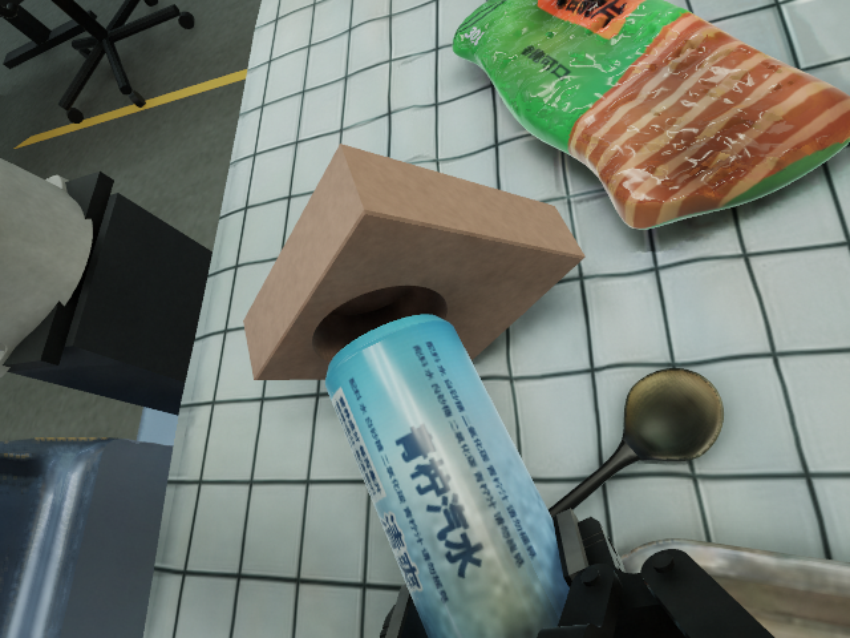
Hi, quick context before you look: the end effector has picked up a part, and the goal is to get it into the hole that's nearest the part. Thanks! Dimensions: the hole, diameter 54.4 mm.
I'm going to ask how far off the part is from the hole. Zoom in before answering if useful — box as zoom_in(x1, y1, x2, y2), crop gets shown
zoom_in(160, 128, 670, 638)
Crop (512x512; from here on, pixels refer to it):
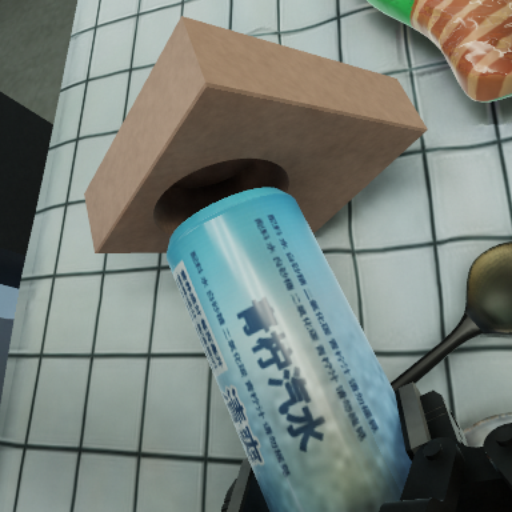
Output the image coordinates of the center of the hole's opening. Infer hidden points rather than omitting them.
[223, 201]
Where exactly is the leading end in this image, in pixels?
[227, 219]
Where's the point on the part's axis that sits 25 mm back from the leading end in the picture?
[254, 278]
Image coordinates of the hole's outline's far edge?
[232, 231]
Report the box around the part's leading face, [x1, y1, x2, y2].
[167, 185, 283, 249]
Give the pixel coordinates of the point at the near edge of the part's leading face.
[221, 198]
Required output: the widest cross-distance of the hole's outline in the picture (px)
141
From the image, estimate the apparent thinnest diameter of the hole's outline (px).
70
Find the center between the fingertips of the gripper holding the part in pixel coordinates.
[340, 449]
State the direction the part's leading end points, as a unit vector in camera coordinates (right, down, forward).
[-0.42, -0.85, 0.32]
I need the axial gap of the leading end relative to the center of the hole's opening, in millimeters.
7.9
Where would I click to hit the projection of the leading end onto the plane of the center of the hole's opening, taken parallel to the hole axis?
[221, 202]
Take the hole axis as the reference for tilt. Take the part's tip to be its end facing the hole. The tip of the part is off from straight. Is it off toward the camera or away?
toward
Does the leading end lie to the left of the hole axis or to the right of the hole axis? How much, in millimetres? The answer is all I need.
0.6 mm left
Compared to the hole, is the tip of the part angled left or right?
Left.
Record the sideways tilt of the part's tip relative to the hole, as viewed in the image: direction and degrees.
Left, 6°
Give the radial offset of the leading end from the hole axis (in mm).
0.7
